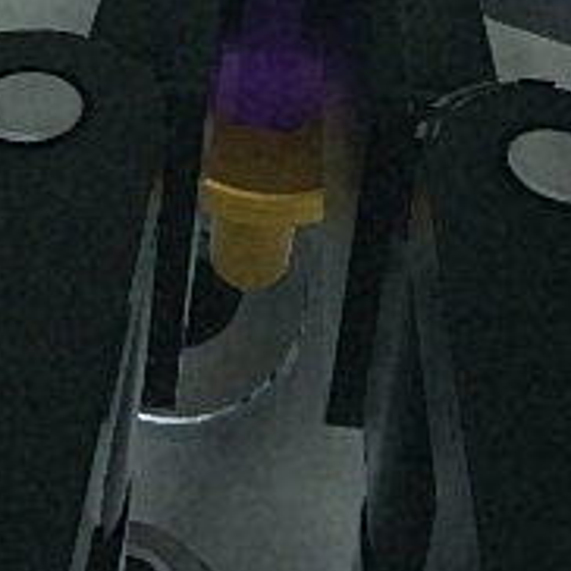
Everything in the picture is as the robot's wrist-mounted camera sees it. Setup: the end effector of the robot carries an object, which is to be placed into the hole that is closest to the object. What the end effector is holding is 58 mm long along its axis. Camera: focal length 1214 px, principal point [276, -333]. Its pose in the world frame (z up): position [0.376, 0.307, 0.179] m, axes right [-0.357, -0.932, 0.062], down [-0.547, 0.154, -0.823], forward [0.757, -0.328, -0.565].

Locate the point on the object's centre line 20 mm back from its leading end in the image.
[263, 137]
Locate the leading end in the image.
[247, 269]
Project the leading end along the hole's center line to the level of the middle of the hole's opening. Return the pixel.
[245, 291]
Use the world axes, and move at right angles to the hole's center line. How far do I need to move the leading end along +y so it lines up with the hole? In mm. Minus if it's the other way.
6
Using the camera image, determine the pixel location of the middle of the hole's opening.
[181, 285]
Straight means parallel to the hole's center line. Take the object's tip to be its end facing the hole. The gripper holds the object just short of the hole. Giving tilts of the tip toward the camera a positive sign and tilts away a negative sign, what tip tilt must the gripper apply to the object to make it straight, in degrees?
-4°
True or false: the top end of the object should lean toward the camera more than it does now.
True
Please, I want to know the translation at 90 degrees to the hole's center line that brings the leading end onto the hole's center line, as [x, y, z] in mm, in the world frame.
[2.8, 6.0, 0.0]
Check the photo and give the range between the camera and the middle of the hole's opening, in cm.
14.0 cm
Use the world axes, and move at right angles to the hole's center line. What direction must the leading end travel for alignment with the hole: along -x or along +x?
+x
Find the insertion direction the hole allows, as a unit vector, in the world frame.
[0.00, 0.00, -1.00]
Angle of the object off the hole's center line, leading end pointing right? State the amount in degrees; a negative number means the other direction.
-1
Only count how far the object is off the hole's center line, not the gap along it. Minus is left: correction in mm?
-7 mm
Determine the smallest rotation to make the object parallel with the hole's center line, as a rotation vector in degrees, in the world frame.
[-3, -3, 0]
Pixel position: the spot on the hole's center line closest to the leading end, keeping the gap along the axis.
[181, 262]
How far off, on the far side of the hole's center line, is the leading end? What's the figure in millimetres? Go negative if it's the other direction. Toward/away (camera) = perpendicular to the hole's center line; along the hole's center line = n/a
0
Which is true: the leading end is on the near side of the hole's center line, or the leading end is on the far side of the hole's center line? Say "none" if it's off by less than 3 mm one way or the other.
none
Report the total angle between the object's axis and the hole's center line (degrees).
4
